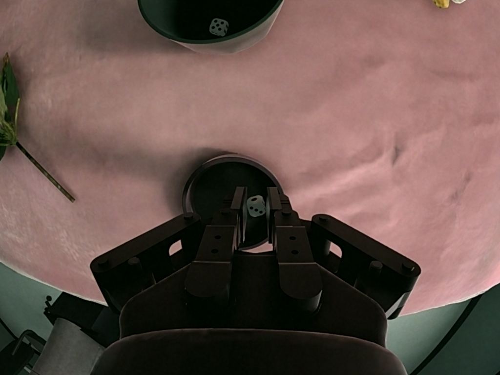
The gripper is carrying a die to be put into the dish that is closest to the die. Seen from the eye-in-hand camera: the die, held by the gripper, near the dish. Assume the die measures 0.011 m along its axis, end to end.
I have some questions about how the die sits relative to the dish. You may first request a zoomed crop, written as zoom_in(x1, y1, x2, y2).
zoom_in(140, 80, 380, 320)
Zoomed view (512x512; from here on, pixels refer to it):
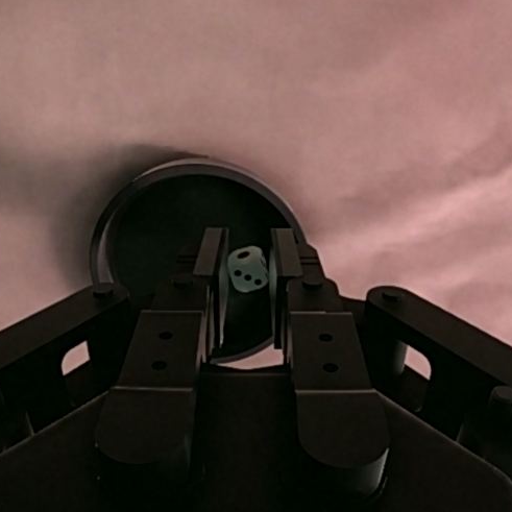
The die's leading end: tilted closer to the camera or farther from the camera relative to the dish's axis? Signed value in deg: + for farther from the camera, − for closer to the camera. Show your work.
If it were straight, the die would be seen about 25° from end-on
It's seen about 30° from end-on
Its tail end leans 30 - 25 = 5° farther from the camera, so its leading end points closer to the camera
Final answer: -5
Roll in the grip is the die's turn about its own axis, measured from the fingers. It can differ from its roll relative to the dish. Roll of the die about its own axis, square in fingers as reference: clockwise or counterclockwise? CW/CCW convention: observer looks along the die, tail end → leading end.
Counterclockwise
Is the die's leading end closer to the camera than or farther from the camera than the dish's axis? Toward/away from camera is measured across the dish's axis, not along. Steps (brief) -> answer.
Leading end at (248, 260), dish at (197, 274)
Gap along the axis ≈ 13.1 mm
Pushed straight in, it lands at (249, 245)
Its miss has a component of 37.4 px closer to the camera
Scale that way ≈ 2.5 px/mm
Offset = 37.4 / 2.5 = 15.0 mm
Final answer: Closer
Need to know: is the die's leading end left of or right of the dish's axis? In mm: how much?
16.8 mm right
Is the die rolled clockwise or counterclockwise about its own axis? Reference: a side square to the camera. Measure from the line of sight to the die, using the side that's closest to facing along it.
Counterclockwise
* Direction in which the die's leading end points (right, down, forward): [0.05, -0.44, 0.90]
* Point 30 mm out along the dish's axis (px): (187, 317)
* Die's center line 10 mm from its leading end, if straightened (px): (248, 274)
